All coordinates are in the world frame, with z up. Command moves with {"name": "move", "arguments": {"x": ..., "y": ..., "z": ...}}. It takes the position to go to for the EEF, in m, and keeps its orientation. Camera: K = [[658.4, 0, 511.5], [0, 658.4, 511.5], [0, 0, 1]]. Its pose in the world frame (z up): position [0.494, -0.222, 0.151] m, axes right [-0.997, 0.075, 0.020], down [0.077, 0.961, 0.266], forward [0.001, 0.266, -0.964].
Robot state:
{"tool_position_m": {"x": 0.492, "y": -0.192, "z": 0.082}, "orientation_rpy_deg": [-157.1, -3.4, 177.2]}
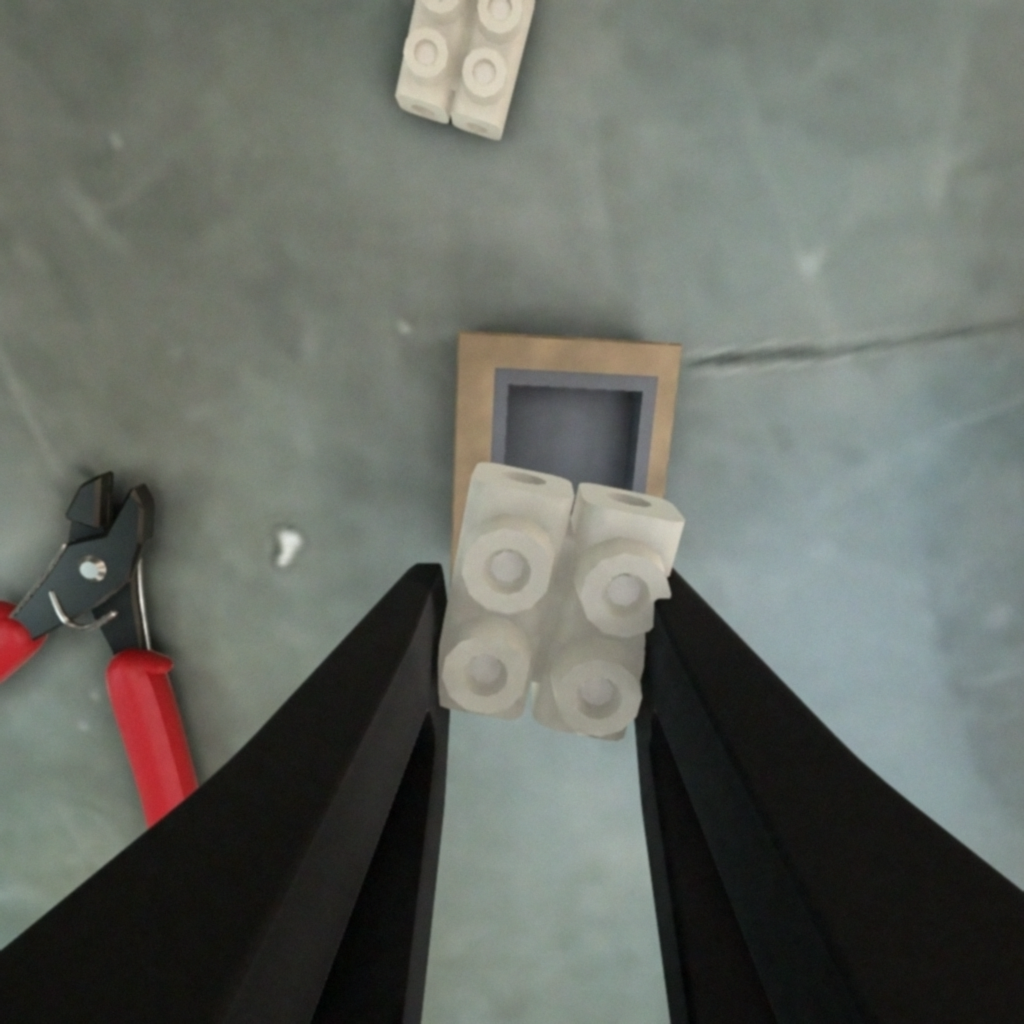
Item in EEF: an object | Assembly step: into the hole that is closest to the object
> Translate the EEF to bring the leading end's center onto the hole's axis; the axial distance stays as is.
{"name": "move", "arguments": {"x": 0.484, "y": -0.195, "z": 0.082}}
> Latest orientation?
[-157.1, -3.4, 177.2]
